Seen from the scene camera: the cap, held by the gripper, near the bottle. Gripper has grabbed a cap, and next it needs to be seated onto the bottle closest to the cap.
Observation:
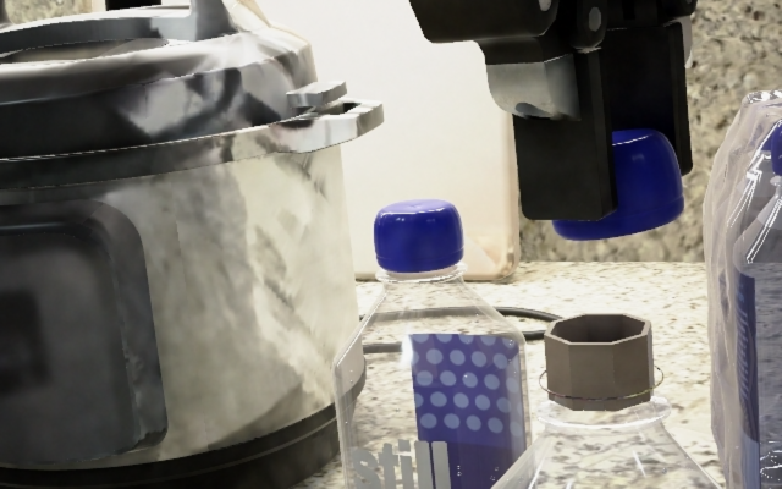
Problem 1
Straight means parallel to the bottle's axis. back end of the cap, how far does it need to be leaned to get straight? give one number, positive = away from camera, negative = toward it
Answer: -2°
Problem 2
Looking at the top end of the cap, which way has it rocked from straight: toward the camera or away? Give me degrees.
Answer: Away from the camera, 2°
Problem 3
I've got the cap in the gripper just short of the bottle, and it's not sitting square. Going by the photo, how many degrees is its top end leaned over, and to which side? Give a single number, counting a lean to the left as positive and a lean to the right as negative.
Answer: 7°
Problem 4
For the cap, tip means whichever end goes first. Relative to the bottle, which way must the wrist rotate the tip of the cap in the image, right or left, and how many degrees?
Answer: Left, 7 degrees
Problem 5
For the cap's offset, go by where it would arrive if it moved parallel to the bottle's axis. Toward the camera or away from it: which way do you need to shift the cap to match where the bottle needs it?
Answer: Toward
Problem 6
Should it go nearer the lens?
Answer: Yes
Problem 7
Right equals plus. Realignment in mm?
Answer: -7 mm
